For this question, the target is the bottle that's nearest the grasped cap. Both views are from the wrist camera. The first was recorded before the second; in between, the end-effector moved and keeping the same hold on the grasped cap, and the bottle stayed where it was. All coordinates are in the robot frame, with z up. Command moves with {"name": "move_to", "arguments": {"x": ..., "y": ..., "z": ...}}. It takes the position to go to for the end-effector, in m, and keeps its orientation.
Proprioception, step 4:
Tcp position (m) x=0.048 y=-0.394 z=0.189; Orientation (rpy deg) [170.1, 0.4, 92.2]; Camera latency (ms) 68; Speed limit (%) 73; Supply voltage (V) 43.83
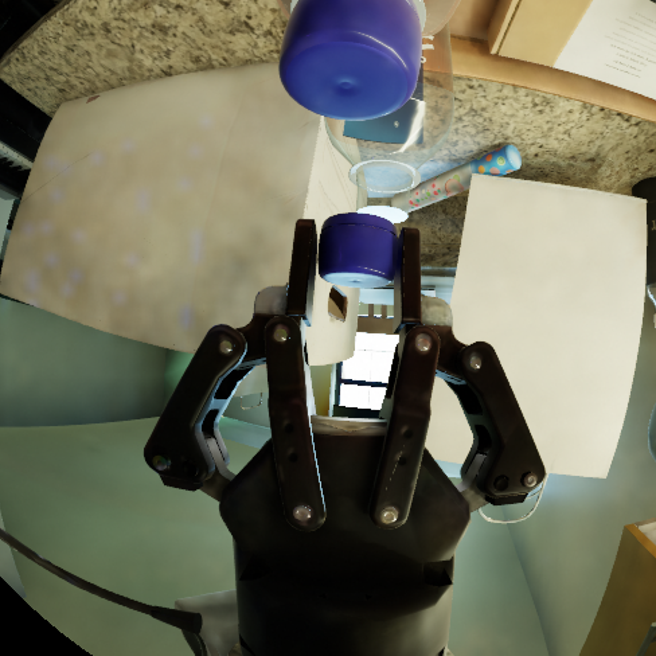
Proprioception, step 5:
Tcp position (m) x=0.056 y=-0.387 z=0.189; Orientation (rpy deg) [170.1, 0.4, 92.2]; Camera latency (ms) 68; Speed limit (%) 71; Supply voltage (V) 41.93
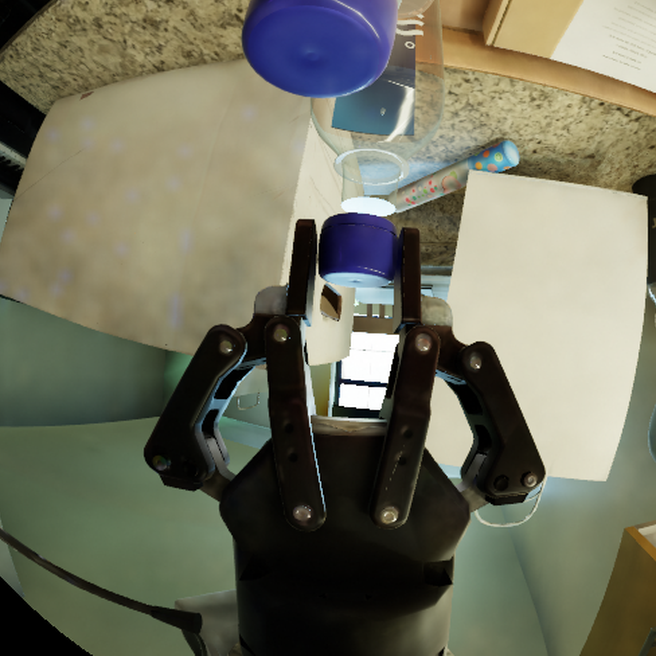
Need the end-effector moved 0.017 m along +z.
{"name": "move_to", "arguments": {"x": 0.056, "y": -0.387, "z": 0.206}}
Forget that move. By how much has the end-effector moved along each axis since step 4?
x=0.008 y=0.007 z=0.000
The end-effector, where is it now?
x=0.056 y=-0.387 z=0.189
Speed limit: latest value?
71%
